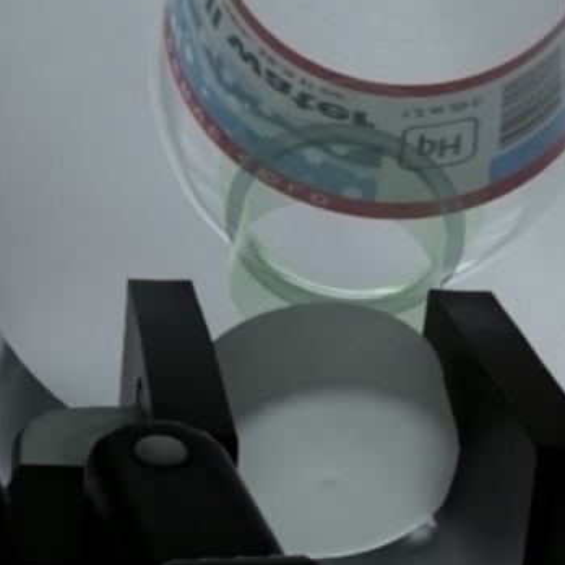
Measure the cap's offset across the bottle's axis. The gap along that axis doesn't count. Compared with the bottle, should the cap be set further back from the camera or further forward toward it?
Further forward

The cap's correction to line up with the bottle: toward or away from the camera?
Toward

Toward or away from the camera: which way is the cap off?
Away from the camera

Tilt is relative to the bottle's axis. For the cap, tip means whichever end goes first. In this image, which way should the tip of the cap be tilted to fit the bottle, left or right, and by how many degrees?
Right, 16 degrees

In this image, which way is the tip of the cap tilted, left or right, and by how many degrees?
Left, 16 degrees

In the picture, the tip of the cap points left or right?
left

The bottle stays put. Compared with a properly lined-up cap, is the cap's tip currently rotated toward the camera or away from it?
The tip is rotated 3° toward the camera.

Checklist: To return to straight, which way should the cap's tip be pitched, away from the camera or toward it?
The tip should be pitched 3° away from the camera.

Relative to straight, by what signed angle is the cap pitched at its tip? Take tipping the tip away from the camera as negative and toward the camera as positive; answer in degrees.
+3°
